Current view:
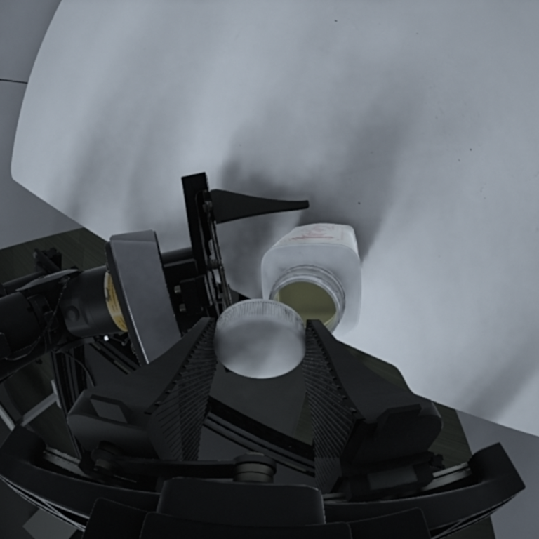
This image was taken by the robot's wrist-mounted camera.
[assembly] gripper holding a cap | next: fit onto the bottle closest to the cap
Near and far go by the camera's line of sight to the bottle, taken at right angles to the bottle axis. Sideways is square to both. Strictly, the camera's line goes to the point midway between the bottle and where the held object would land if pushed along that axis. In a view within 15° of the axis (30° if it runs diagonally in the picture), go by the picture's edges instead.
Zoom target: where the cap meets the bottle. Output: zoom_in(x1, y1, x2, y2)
zoom_in(160, 260, 370, 470)
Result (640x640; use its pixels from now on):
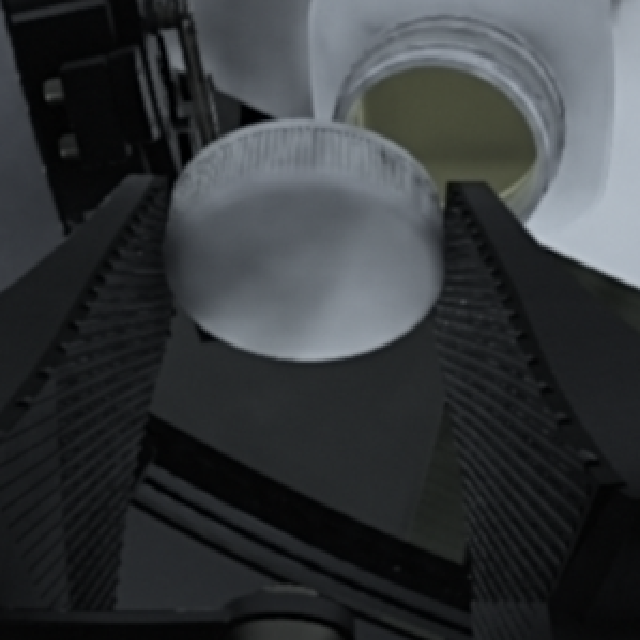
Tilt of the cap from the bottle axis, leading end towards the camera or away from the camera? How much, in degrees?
towards, 8°
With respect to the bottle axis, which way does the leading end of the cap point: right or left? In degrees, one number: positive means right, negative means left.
-20
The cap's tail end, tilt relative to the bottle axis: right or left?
right
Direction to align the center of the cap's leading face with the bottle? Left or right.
right
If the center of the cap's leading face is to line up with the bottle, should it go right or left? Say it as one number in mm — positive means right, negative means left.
13.4
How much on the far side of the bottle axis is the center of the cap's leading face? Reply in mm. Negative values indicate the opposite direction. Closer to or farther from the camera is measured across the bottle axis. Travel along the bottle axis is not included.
10.2
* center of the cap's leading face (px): [306, 224]
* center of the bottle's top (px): [436, 164]
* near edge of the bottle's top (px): [485, 69]
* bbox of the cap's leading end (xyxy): [172, 117, 441, 309]
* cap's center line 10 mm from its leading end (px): [304, 275]
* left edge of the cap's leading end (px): [174, 190]
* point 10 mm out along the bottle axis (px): [425, 192]
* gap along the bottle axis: 16.3 mm
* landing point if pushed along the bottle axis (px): [336, 176]
